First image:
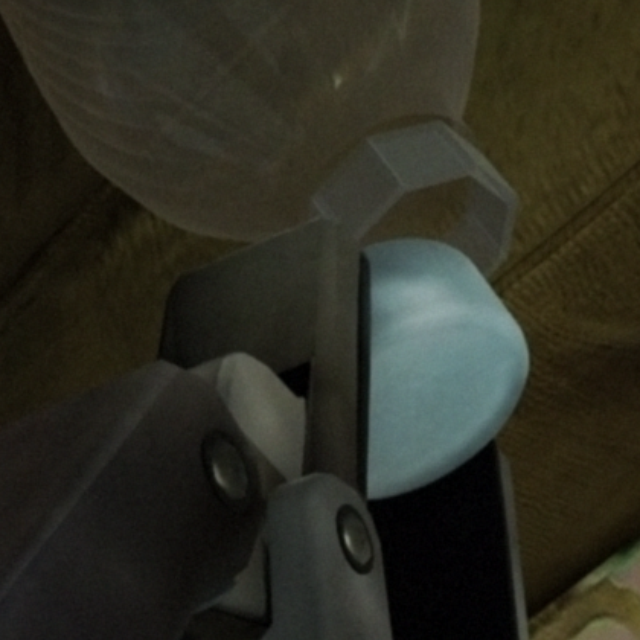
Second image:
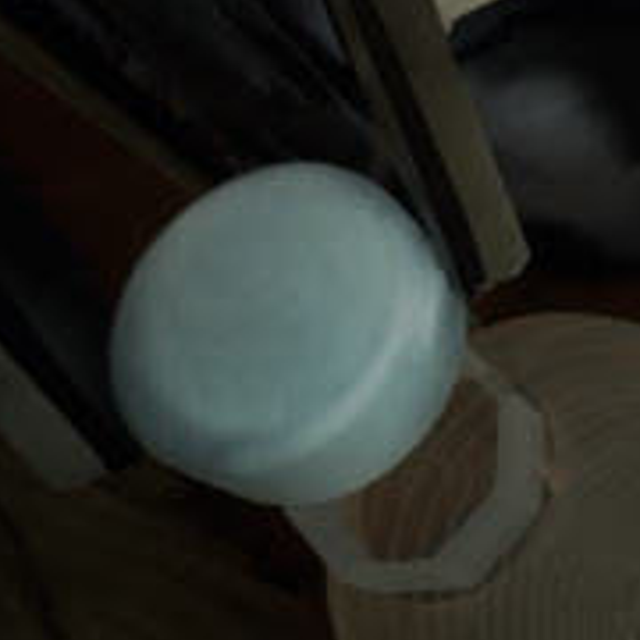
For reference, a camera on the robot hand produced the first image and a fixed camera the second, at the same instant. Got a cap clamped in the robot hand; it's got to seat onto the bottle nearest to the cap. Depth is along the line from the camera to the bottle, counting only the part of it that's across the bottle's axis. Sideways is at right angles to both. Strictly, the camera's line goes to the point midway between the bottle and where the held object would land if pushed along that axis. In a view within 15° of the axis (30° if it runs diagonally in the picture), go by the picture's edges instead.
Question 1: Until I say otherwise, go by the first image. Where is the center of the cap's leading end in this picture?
x=368, y=338
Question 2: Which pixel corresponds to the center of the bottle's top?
x=429, y=252
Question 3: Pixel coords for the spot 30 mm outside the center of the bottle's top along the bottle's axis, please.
x=560, y=431
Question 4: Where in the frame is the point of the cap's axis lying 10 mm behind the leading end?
x=404, y=397
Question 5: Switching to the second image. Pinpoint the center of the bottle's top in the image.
x=398, y=451
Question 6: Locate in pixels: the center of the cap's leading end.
x=323, y=351
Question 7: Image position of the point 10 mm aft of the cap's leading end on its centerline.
x=271, y=315
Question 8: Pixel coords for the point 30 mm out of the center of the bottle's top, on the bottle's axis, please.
x=225, y=354
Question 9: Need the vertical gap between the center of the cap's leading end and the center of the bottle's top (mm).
4.1 mm
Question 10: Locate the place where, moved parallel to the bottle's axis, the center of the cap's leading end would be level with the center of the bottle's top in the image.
x=343, y=364
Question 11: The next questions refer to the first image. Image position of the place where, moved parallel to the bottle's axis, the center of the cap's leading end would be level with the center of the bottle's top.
x=353, y=316
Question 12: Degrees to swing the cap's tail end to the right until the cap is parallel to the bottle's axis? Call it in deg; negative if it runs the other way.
1
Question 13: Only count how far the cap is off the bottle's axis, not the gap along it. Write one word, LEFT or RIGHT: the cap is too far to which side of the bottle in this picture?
LEFT
